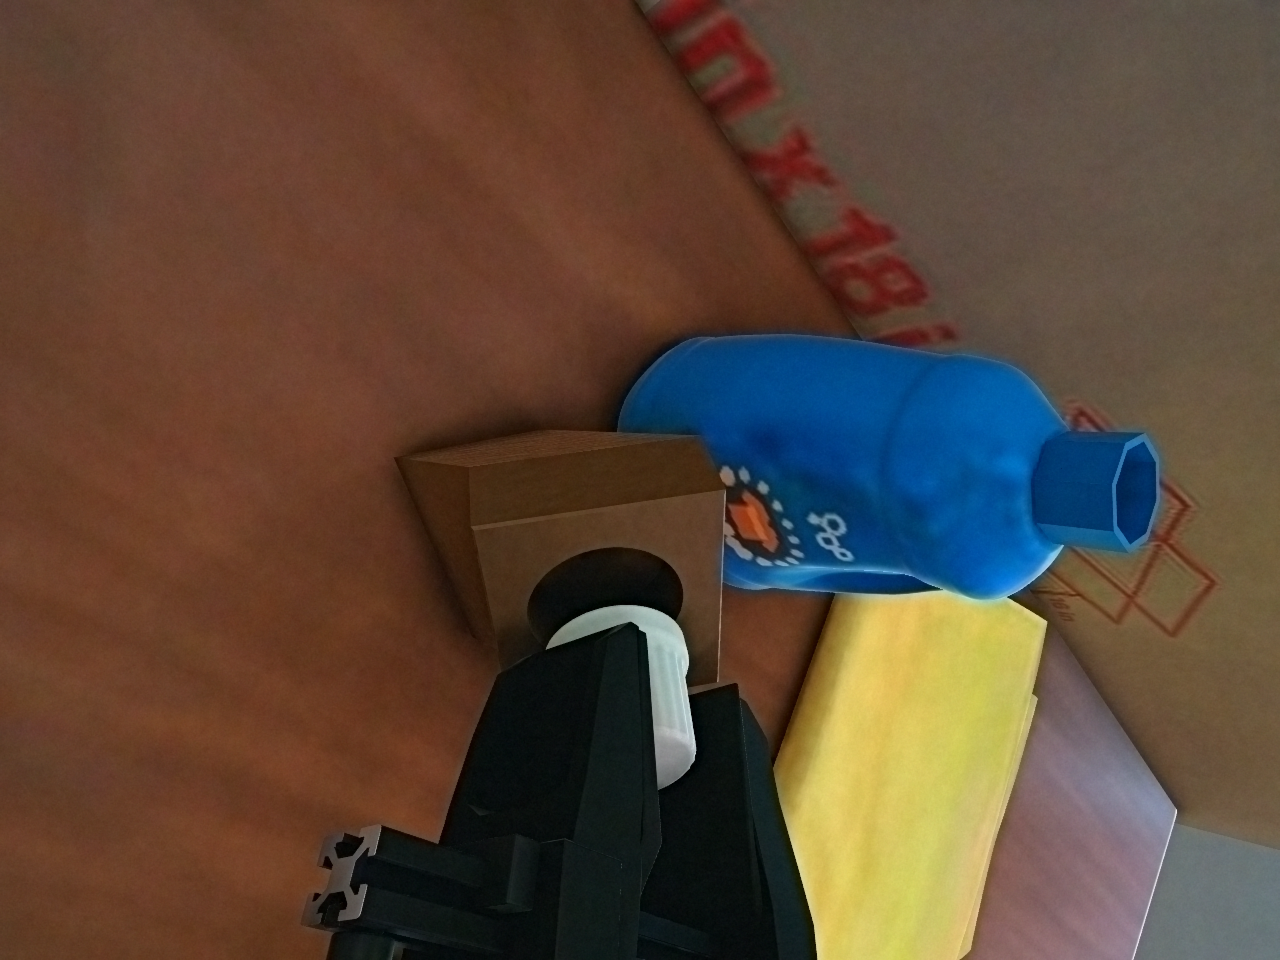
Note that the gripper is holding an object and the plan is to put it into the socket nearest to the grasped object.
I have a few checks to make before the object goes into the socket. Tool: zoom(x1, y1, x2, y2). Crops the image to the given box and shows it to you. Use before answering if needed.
zoom(470, 490, 730, 750)
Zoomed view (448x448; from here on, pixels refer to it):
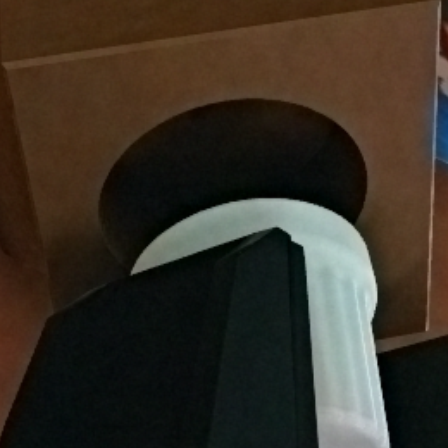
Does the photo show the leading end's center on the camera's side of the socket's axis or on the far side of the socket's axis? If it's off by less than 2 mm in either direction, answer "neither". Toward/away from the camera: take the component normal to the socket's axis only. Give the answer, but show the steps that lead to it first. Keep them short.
Leading end at [248, 273], socket at [234, 202]
Gap along the axis ≈ 4.6 mm
Pushed straight in, it lands at [241, 241]
Its miss has a component of 39.8 px away from the camera
Scale that way ≈ 6.43 px/mm
Offset = 39.8 / 6.43 = 6.2 mm
Answer: Far side
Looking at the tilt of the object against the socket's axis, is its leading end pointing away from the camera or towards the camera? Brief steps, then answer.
If it were straight, the object would be seen about 49° from end-on
It's seen about 53° from end-on
Its tail end leans 53 - 49 = 4° away from the camera, so its leading end points towards the camera
Answer: Towards
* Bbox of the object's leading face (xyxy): [126, 193, 366, 345]
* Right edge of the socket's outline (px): [367, 172]
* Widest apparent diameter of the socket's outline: 272 px
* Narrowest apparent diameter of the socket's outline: 190 px
